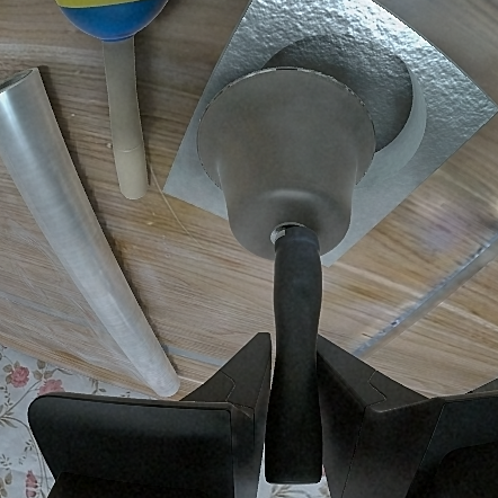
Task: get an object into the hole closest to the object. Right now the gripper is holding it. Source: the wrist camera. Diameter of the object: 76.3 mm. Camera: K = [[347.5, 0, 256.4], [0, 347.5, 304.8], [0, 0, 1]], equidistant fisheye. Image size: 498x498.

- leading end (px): [286, 146]
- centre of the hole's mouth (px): [337, 119]
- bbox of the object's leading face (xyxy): [196, 66, 374, 207]
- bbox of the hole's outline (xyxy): [248, 33, 426, 190]
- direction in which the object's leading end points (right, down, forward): [0.03, -0.88, 0.48]
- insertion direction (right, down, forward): [0.15, -0.82, 0.55]
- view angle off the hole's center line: 24.9 degrees
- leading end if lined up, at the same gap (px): [338, 128]
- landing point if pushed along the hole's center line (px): [287, 137]
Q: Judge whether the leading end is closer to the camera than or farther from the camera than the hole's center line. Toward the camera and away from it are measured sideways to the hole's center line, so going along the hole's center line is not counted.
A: farther
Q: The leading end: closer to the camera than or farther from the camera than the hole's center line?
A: farther
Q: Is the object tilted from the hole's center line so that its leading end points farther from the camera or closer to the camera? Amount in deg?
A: closer, 5.8 degrees
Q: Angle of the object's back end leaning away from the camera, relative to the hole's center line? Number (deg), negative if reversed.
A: 5.8
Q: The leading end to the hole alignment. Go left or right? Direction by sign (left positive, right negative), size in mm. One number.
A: -21.2
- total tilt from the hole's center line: 8.7 degrees
